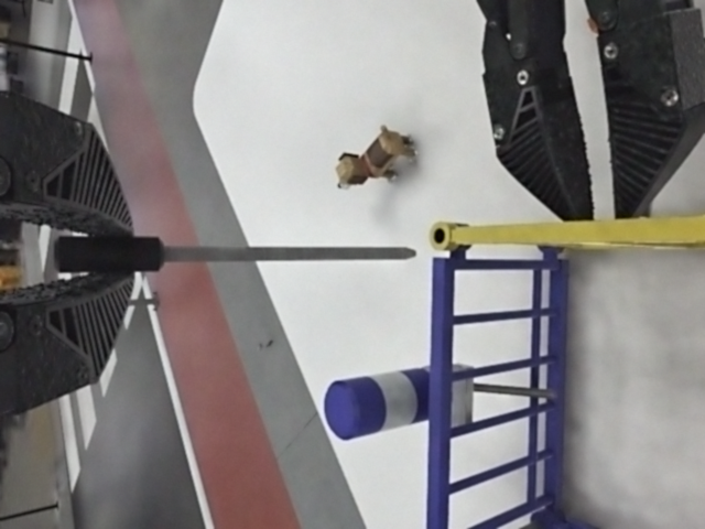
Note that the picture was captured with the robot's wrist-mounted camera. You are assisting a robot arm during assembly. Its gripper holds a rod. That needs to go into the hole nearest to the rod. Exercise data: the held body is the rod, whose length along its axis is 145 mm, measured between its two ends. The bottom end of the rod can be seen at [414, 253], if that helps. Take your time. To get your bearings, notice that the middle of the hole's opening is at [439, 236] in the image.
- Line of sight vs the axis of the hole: 43.3°
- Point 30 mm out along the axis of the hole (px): [392, 233]
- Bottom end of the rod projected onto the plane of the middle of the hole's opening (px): [438, 253]

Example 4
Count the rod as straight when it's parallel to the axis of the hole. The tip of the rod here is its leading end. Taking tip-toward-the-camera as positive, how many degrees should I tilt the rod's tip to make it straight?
-11.3 degrees

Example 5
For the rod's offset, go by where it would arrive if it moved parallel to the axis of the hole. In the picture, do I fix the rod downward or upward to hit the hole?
Fix it upward in the picture.

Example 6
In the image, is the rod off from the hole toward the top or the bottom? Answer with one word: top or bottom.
bottom

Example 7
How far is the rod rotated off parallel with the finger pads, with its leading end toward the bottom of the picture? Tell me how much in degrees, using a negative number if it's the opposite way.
+0.2

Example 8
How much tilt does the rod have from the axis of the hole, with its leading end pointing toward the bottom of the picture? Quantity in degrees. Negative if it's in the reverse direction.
-1.4

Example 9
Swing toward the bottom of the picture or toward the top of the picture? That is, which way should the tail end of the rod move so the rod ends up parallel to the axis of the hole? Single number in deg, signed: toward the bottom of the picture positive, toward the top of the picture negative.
-1.4
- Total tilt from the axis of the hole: 11.4°
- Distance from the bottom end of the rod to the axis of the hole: 8.5 mm
